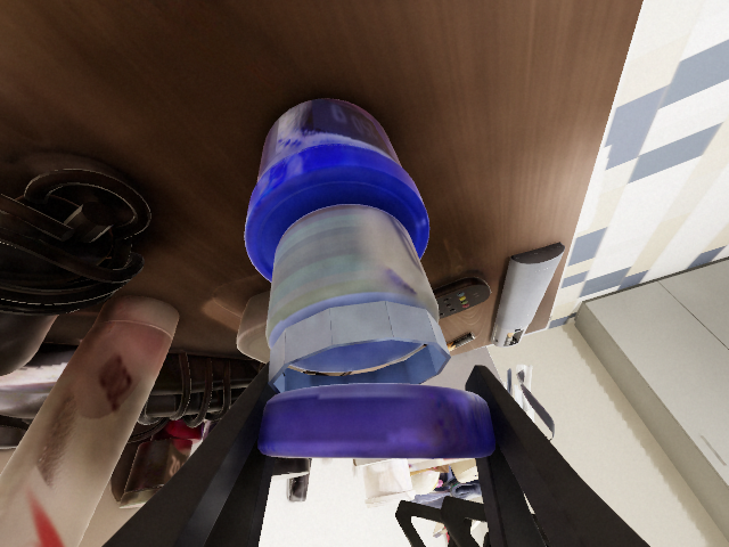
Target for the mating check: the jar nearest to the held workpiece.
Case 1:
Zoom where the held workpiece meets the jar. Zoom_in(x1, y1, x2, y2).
zoom_in(180, 130, 540, 490)
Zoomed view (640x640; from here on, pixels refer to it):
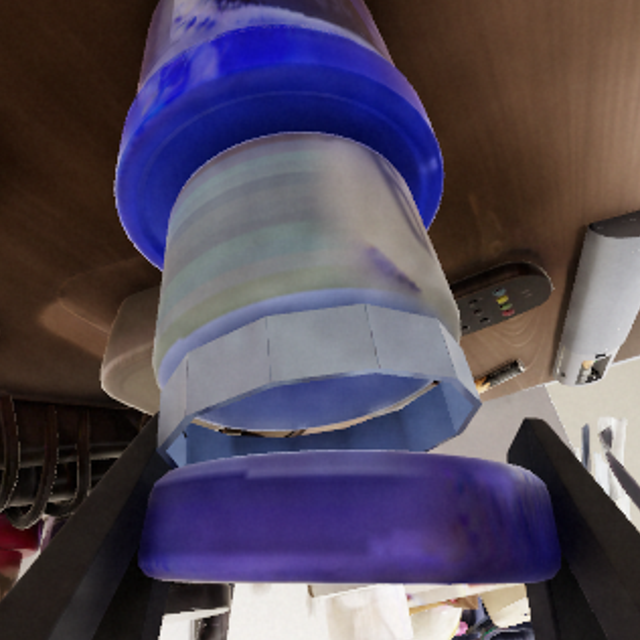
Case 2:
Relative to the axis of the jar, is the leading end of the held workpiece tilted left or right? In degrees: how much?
10° right
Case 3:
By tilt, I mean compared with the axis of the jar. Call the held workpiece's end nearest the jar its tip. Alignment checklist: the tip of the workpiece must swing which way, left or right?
left
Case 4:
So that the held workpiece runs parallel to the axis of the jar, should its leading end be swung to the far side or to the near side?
Far side
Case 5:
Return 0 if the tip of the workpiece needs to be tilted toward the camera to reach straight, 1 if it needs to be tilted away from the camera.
1
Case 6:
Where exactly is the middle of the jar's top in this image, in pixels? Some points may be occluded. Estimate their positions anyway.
(324, 441)
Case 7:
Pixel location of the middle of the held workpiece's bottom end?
(349, 478)
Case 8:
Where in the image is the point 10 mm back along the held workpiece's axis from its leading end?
(350, 550)
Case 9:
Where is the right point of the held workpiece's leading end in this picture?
(531, 480)
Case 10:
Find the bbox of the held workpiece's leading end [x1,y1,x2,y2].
[164, 444, 540, 496]
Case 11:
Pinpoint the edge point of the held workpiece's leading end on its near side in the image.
(343, 443)
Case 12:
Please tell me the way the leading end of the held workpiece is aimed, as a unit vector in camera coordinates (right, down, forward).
[0.02, -0.85, 0.53]
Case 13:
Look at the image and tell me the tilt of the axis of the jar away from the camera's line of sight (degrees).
73
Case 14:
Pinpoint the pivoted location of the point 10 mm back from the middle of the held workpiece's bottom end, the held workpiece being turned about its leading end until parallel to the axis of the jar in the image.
(361, 549)
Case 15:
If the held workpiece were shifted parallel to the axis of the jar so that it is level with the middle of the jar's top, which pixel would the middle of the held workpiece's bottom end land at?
(343, 438)
